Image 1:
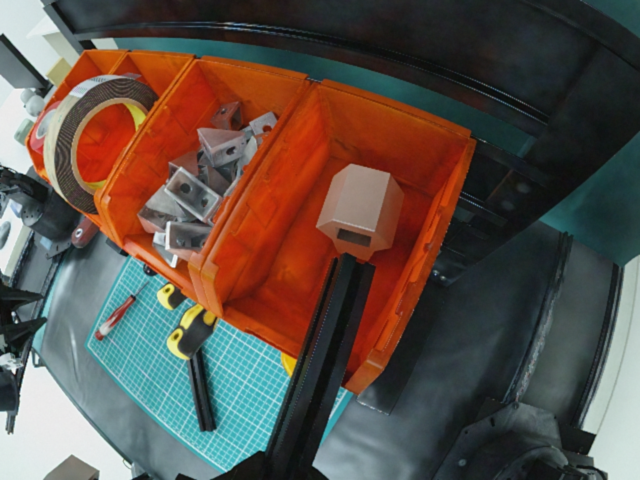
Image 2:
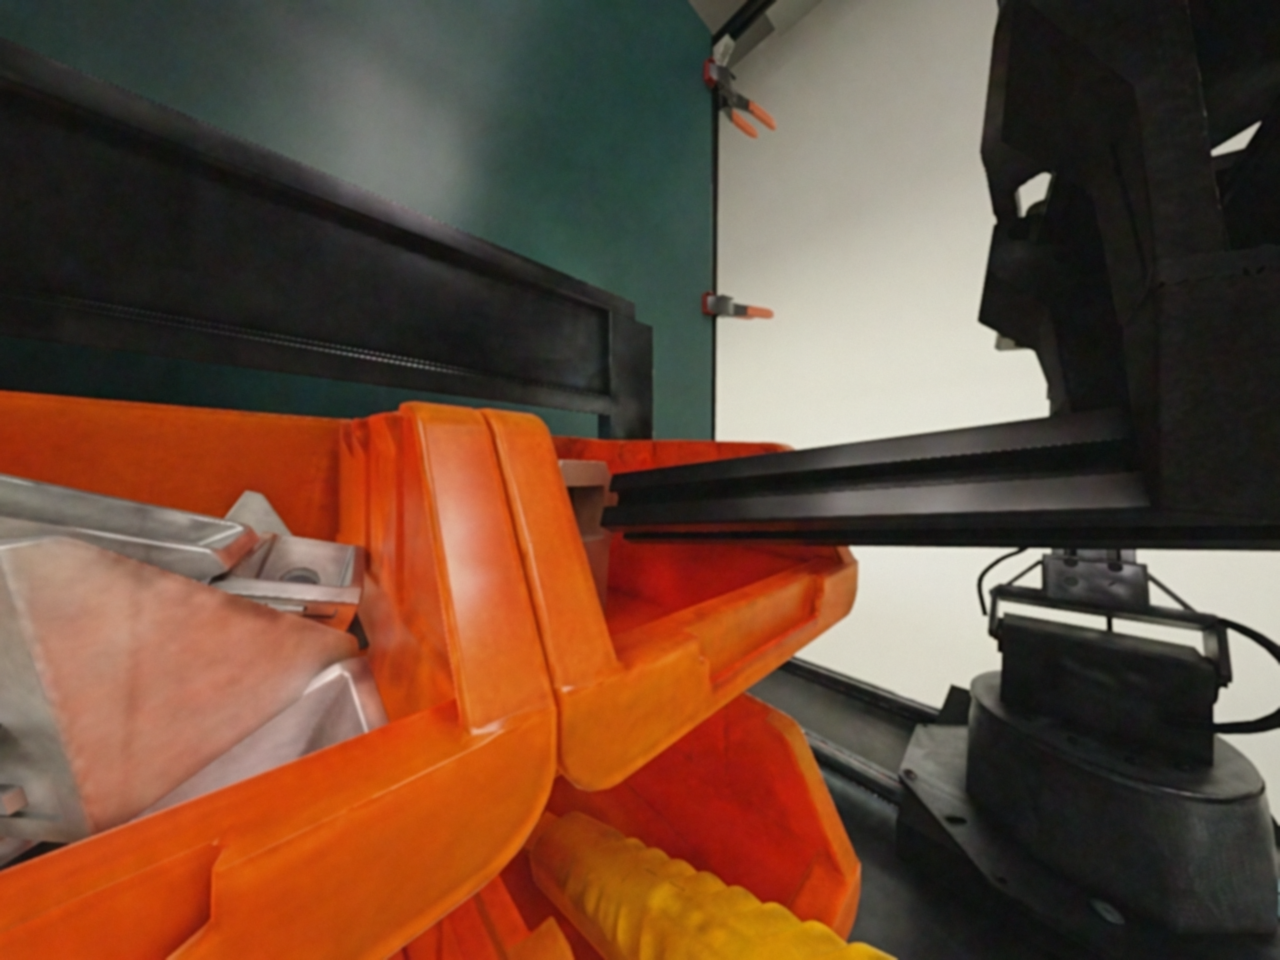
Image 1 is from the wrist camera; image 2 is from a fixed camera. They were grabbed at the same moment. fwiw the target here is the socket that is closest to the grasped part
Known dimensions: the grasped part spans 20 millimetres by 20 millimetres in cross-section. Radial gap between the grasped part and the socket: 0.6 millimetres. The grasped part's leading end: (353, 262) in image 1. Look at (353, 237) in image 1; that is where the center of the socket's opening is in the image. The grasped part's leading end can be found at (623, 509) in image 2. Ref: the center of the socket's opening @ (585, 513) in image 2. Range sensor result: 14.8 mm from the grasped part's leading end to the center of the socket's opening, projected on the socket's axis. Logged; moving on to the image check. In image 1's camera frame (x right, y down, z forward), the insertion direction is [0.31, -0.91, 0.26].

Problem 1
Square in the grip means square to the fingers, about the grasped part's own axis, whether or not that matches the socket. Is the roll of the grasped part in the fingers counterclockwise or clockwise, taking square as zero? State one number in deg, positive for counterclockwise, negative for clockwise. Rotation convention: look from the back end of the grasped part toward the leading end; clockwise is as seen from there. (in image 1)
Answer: -10
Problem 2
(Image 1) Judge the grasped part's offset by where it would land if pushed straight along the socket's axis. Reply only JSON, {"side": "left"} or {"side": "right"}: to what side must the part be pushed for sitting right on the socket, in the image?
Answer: {"side": "left"}
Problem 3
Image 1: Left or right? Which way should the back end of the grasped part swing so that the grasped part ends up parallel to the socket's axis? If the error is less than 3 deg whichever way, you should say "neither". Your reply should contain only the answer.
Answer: neither
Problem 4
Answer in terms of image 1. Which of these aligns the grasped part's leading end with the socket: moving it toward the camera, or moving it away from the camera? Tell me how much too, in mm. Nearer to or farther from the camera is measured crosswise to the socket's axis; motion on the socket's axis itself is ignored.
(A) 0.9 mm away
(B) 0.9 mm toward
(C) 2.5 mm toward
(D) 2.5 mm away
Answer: D
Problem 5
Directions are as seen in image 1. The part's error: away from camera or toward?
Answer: Toward the camera.
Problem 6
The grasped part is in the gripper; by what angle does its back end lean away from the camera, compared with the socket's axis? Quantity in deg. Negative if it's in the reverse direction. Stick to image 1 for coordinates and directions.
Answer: -6
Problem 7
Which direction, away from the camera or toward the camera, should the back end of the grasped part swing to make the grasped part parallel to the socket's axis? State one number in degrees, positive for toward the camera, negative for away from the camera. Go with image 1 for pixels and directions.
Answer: -6
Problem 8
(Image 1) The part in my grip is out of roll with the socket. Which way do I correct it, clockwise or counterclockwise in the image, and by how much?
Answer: Counterclockwise, by 27°.
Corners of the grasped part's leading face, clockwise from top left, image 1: (330, 259), (345, 251), (377, 266), (359, 272)
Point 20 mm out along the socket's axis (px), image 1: (343, 270)
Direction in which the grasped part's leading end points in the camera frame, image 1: [0.31, -0.88, 0.36]
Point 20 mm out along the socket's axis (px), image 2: (626, 517)
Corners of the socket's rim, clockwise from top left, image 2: (564, 486), (604, 485), (604, 538), (563, 545)
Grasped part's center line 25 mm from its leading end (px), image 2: (683, 506)
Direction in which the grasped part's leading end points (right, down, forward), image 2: [-0.80, 0.09, 0.59]
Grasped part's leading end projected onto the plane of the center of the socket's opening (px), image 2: (593, 507)
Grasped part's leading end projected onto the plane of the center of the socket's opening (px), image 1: (360, 238)
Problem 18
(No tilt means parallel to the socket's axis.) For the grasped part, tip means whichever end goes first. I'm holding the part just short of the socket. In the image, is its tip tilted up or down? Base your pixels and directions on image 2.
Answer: Down
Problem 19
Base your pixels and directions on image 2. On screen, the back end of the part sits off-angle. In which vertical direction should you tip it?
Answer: Down
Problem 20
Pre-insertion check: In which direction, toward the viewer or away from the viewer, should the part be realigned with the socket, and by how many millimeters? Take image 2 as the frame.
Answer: Toward the viewer, 4.0 mm
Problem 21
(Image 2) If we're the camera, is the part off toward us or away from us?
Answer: away from us
